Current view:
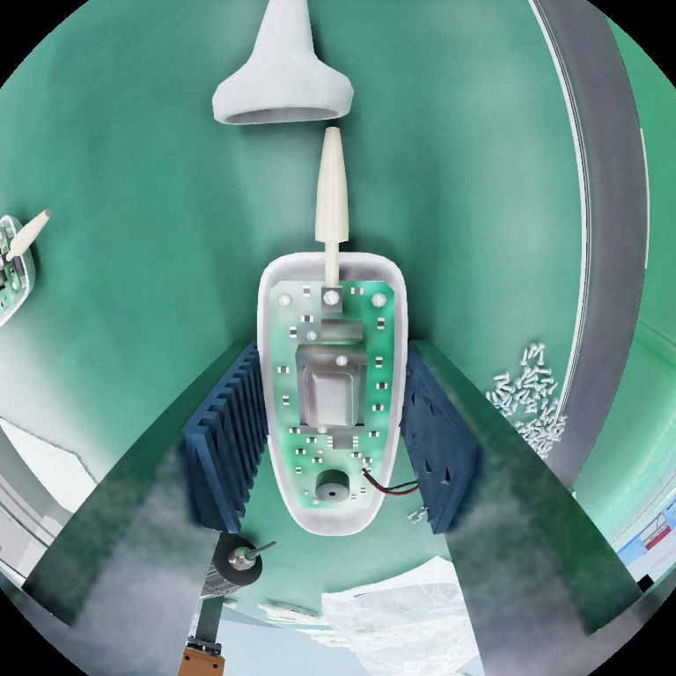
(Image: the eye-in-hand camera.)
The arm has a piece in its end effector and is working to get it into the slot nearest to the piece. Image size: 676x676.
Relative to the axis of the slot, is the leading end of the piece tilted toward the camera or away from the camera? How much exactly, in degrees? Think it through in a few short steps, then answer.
If it were straight, the piece would be seen about 76° from end-on
It's seen about 66° from end-on
Its back end leans 76 - 66 = 10° toward the camera, so its leading end points away from the camera
Answer: away, 10°
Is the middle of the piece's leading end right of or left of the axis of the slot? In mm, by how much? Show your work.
Leading end at [332, 129], slot at [280, 115]
Gap along the axis ≈ 1.6 mm
Pushed straight in, it lands at [332, 122]
Its miss has a component of 53.0 px right
Scale that way ≈ 5.07 px/mm
Offset = 53.0 / 5.07 = 10.5 mm
Answer: right, 10.5 mm
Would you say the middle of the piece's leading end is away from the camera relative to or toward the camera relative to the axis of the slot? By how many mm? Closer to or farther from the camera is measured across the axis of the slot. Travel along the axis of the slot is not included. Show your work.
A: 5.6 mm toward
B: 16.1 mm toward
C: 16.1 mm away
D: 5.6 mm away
Leading end at [332, 129], slot at [280, 115]
Gap along the axis ≈ 1.6 mm
Pushed straight in, it lands at [332, 122]
Its miss has a component of 7.3 px away from the camera
Scale that way ≈ 1.31 px/mm
Offset = 7.3 / 1.31 = 5.6 mm
Answer: D
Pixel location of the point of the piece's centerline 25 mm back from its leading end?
[331, 242]
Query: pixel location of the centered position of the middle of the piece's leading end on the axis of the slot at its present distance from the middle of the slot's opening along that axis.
[279, 122]
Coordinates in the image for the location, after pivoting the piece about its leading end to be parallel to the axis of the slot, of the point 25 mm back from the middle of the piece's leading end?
[329, 241]
